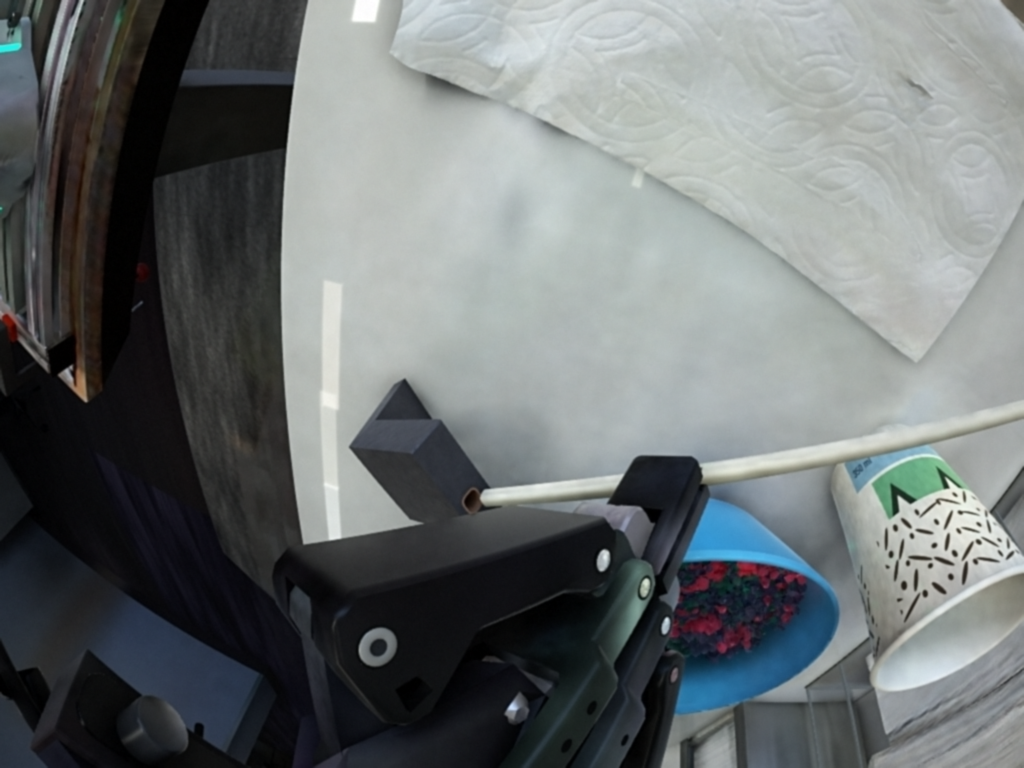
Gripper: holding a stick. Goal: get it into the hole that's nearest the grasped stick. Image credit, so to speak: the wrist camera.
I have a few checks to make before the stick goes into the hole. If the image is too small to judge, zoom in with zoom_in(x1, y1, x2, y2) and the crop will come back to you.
zoom_in(430, 460, 530, 560)
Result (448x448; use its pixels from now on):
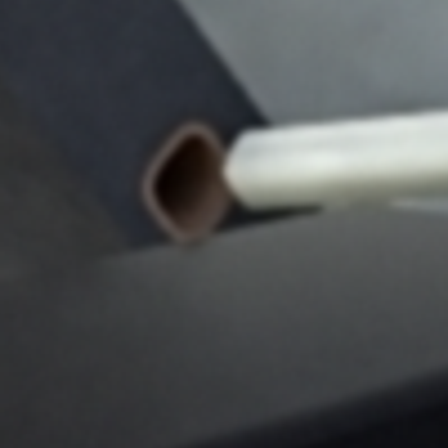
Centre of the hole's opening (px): (192, 184)
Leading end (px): (245, 170)
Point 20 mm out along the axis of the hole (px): (362, 213)
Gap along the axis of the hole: 3.1 mm
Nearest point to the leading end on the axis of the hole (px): (216, 188)
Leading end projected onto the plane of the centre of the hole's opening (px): (220, 166)
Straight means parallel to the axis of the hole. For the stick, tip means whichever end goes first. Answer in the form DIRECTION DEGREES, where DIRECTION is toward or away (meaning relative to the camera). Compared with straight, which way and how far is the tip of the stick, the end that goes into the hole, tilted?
toward 6
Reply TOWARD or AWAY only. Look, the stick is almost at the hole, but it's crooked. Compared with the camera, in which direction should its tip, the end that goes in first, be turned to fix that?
AWAY
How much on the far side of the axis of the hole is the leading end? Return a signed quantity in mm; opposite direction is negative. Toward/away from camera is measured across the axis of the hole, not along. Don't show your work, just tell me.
2.8
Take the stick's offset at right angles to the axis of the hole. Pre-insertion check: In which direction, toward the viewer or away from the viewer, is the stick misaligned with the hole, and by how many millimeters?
Away from the viewer, 2.8 mm
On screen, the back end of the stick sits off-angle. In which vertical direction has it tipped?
Up
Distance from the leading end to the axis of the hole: 3.3 mm
